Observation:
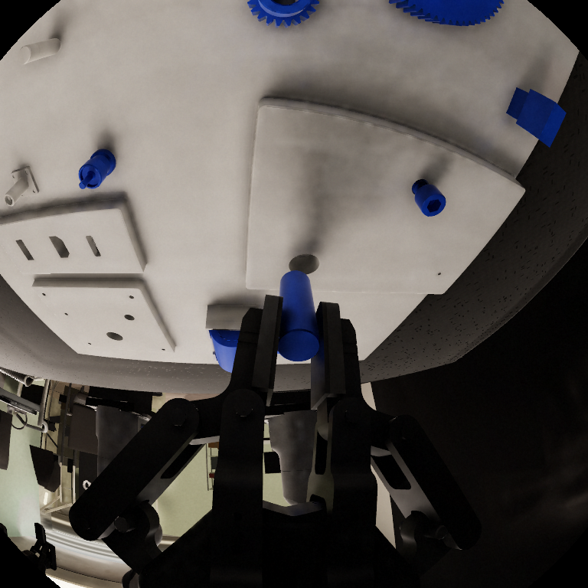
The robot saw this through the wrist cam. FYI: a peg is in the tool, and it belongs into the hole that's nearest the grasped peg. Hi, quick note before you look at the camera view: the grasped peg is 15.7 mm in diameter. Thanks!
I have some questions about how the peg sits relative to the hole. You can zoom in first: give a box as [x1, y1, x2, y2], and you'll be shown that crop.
[180, 200, 390, 410]
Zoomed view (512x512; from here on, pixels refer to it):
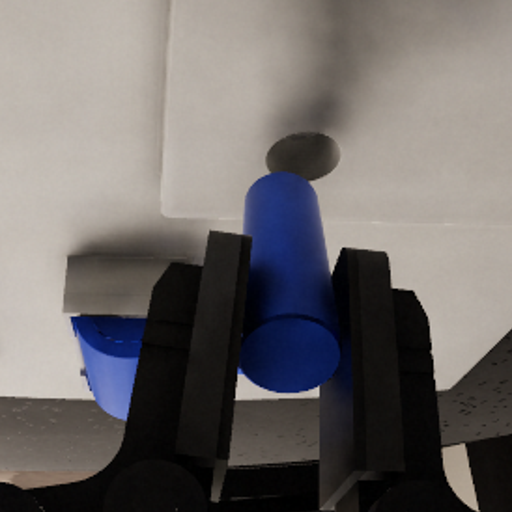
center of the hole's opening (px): (303, 158)
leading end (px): (281, 204)
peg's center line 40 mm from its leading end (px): (287, 320)
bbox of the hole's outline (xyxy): [266, 132, 340, 182]
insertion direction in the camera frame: [-0.09, -0.81, 0.57]
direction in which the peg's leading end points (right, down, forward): [-0.02, -0.49, 0.87]
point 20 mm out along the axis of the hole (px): (315, 231)
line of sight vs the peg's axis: 27°
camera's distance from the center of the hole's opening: 14.1 cm
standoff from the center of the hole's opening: 11.9 mm
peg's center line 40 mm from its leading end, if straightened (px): (302, 381)
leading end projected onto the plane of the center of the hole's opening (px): (276, 162)
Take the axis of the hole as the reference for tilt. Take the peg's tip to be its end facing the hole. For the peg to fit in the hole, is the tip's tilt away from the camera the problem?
Yes
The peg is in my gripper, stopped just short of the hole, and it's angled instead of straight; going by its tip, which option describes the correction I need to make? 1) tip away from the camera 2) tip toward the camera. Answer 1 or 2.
2
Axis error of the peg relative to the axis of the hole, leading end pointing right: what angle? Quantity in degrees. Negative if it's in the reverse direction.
1
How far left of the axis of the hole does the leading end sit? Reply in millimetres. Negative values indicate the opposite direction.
6.2
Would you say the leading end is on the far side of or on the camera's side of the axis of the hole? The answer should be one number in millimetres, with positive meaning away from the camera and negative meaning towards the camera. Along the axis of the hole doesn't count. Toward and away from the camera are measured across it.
0.0
